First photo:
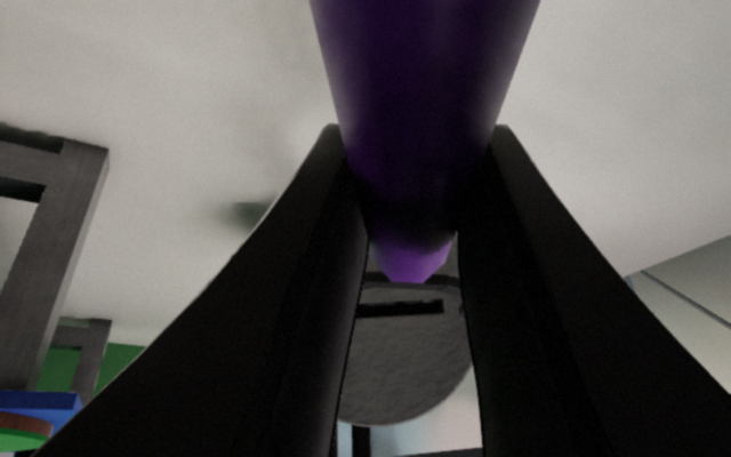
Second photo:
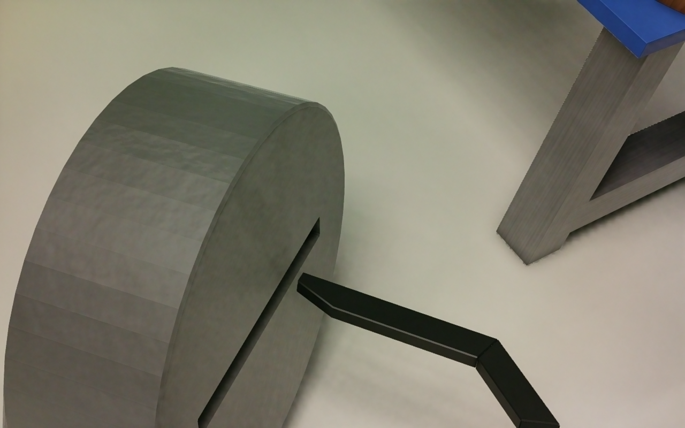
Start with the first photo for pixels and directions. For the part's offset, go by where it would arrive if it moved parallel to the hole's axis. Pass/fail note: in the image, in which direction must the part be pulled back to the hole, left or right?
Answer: Left
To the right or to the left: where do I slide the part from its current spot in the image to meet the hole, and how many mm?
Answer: To the left, 16.3 mm
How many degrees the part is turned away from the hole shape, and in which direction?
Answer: 6° clockwise
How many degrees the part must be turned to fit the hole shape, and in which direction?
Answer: 6° counterclockwise
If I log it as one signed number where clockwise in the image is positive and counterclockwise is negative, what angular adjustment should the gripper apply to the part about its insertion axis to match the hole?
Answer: -6°
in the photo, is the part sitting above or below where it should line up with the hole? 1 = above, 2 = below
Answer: 2
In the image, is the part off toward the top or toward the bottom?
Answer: Bottom
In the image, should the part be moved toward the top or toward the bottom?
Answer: Top
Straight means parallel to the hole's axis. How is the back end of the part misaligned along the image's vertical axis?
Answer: Tilted up
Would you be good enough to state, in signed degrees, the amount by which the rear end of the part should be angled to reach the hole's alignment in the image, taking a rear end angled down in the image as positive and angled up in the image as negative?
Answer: +4°
